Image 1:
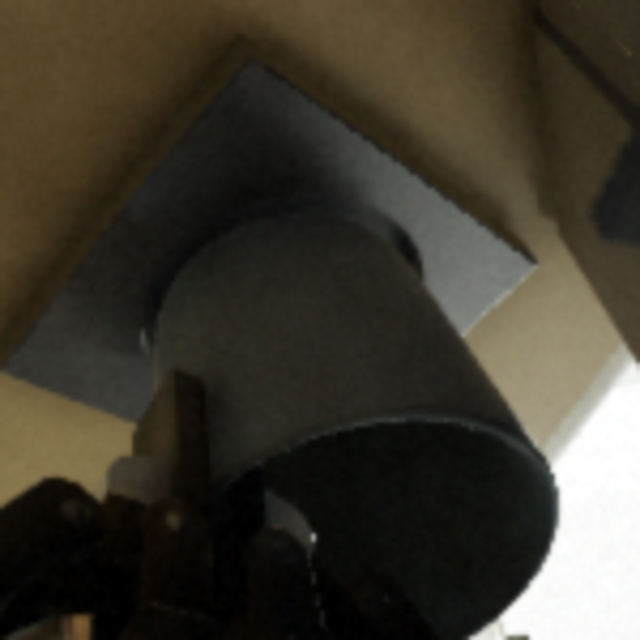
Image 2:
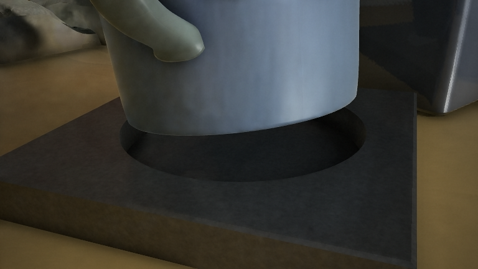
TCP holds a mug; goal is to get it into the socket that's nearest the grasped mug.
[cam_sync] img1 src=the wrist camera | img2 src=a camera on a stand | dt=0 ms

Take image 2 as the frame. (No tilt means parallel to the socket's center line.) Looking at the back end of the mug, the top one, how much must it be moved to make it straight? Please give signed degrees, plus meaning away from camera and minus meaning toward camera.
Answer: -7°
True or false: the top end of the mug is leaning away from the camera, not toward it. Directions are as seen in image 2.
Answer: True
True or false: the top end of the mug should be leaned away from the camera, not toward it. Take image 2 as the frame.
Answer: False
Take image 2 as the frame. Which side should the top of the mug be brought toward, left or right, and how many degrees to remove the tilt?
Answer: Right, 6°
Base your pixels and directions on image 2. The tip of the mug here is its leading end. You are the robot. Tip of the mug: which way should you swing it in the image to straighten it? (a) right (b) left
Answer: b
